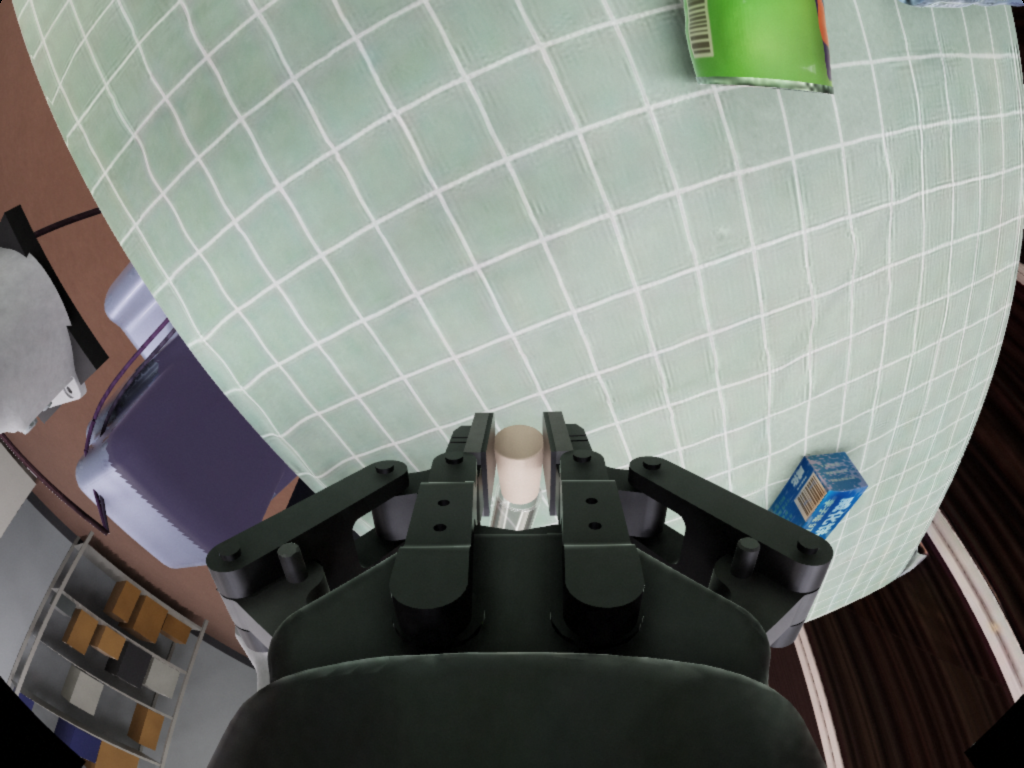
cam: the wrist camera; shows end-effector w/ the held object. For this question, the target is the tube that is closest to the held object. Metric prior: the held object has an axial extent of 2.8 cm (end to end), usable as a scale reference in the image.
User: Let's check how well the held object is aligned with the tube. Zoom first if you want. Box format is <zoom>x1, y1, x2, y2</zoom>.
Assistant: <zoom>450, 430, 560, 540</zoom>
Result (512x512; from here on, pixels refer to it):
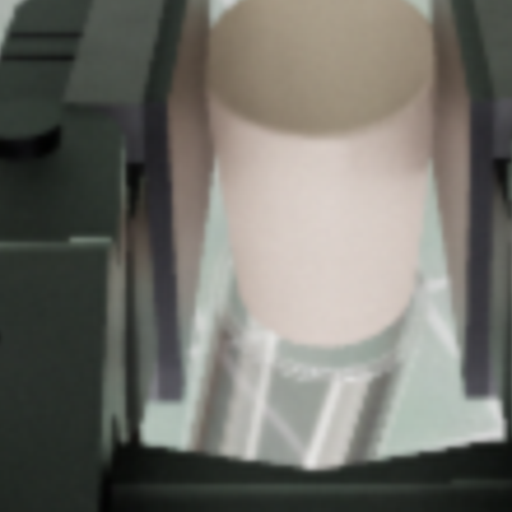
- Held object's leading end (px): (326, 281)
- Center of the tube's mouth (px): (322, 288)
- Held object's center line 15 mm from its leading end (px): (323, 164)
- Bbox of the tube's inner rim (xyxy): [227, 214, 417, 365]
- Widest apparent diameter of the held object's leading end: 178 px
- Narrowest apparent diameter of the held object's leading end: 134 px
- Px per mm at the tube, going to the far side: 8.6
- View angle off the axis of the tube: 40°
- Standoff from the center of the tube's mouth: 3 mm
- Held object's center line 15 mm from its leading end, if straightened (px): (355, 168)
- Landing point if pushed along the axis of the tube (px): (321, 302)

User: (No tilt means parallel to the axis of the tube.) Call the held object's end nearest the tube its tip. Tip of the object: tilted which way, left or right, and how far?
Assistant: 10° to the right

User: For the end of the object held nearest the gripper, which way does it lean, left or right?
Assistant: left

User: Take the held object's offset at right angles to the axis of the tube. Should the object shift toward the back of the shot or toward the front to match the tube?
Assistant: Toward the back

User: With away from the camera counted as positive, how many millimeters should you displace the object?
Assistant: 2 mm
